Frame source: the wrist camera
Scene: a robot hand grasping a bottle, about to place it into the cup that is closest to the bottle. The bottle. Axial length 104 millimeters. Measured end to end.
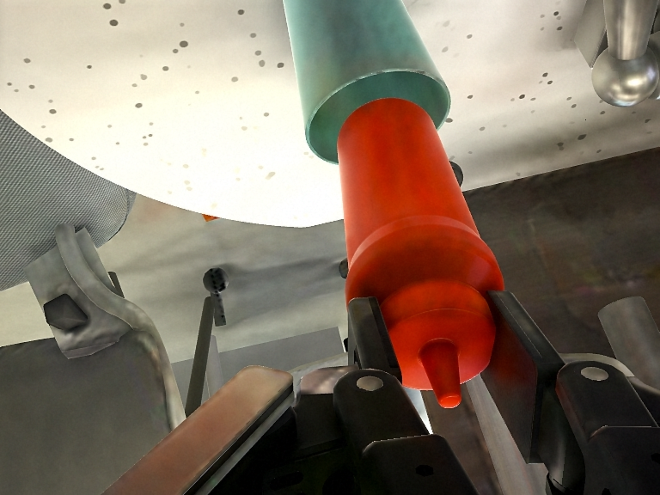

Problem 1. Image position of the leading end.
(386, 140)

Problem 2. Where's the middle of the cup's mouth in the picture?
(378, 122)

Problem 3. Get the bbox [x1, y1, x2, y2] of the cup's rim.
[309, 71, 447, 165]

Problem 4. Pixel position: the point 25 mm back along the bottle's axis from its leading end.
(397, 185)

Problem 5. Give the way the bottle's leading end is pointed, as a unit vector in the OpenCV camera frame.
[-0.07, -0.63, 0.78]

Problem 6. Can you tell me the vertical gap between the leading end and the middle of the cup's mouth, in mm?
9.1

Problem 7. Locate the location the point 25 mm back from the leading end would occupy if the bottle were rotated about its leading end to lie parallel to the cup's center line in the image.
(408, 206)

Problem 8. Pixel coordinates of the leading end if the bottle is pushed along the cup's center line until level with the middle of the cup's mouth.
(378, 117)

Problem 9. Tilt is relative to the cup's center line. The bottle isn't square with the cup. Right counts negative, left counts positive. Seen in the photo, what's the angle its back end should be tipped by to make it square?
-2°

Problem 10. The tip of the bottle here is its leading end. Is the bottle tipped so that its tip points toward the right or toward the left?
Its tip points toward the right.

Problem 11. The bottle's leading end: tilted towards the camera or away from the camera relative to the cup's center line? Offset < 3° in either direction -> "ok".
Away

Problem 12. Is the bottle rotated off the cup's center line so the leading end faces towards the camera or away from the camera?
Away

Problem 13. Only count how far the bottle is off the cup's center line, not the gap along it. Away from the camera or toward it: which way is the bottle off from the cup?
toward

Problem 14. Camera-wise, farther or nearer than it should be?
Nearer
